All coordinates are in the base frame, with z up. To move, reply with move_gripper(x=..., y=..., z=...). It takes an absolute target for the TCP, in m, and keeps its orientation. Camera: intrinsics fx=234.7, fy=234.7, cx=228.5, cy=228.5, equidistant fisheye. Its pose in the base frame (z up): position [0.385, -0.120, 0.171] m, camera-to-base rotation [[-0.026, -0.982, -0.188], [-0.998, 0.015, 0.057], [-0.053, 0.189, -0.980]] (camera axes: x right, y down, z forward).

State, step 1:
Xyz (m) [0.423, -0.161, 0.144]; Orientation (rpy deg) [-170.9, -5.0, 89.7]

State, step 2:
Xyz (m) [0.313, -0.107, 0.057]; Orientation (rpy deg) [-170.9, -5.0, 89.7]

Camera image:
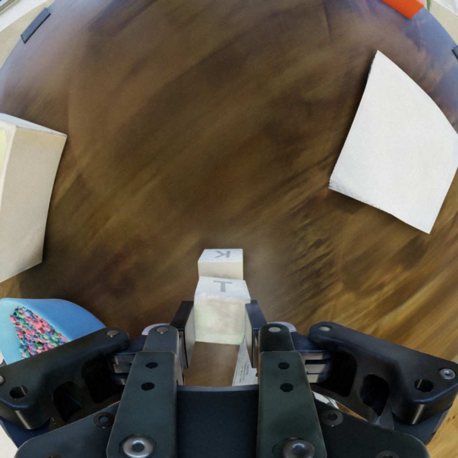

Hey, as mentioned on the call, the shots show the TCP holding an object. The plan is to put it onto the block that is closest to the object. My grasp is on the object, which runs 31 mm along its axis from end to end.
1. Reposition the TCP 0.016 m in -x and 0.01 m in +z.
move_gripper(x=0.297, y=-0.107, z=0.067)
